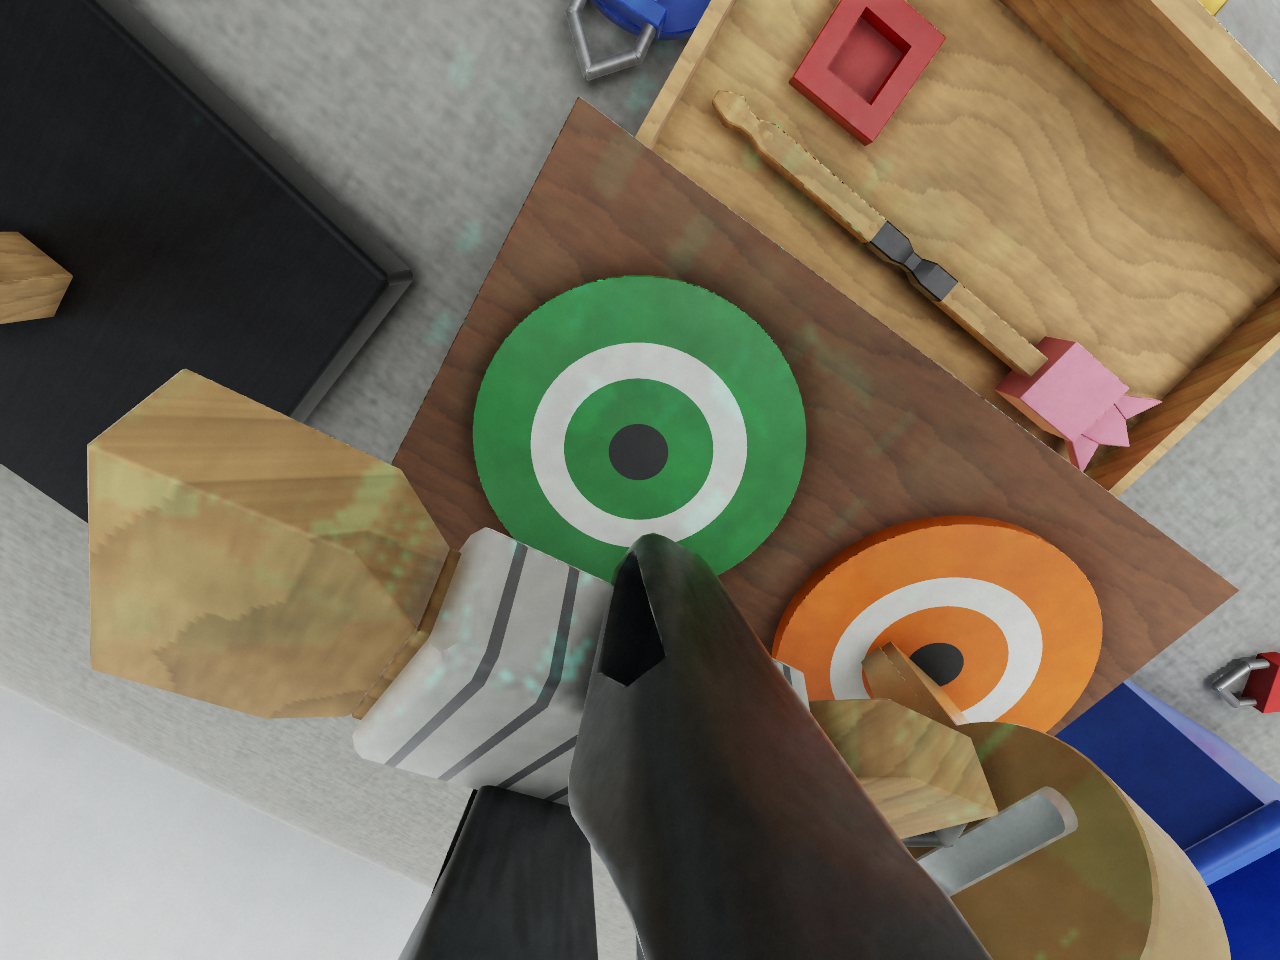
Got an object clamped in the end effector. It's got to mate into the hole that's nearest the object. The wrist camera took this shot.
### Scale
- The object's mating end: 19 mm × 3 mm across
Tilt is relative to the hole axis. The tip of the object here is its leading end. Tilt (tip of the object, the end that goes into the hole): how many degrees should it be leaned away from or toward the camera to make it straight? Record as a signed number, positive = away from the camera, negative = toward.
-5°
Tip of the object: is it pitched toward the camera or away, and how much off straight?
Away, 5°
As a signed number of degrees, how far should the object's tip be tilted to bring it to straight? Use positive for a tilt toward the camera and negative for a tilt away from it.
+5°
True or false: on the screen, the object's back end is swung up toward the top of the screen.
False
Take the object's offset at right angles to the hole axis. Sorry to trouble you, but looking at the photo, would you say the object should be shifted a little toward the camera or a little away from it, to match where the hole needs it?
toward
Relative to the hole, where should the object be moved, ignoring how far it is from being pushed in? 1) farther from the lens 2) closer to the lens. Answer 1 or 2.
2
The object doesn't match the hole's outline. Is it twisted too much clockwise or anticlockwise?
clockwise
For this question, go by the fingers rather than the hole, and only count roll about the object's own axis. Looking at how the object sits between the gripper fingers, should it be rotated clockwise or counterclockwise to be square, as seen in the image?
Counterclockwise
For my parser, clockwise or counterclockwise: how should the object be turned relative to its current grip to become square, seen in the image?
counterclockwise
